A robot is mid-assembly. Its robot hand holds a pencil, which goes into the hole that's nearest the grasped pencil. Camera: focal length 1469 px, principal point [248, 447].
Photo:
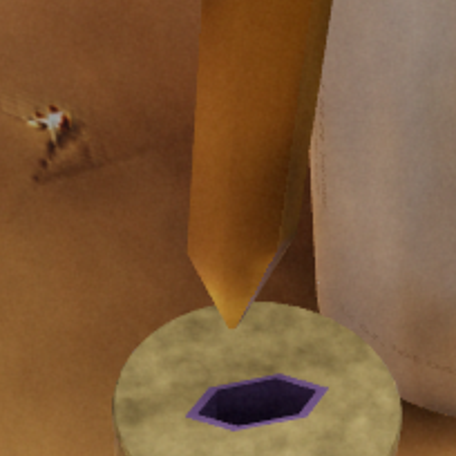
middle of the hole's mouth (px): [257, 401]
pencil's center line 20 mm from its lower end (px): [245, 214]
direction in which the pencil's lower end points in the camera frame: [-0.07, 0.53, 0.84]
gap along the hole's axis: 10.1 mm
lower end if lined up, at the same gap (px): [260, 343]
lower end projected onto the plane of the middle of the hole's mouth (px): [230, 386]
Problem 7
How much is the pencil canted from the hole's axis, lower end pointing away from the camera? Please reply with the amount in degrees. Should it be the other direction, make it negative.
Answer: 8
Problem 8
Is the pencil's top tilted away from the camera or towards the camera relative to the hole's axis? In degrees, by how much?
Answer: 8° towards
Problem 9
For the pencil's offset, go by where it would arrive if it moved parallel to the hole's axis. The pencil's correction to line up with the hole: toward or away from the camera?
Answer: Toward
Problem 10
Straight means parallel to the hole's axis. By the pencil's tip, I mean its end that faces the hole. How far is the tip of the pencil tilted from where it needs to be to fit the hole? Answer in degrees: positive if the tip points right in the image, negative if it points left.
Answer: -2°
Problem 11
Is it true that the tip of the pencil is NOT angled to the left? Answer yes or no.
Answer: no
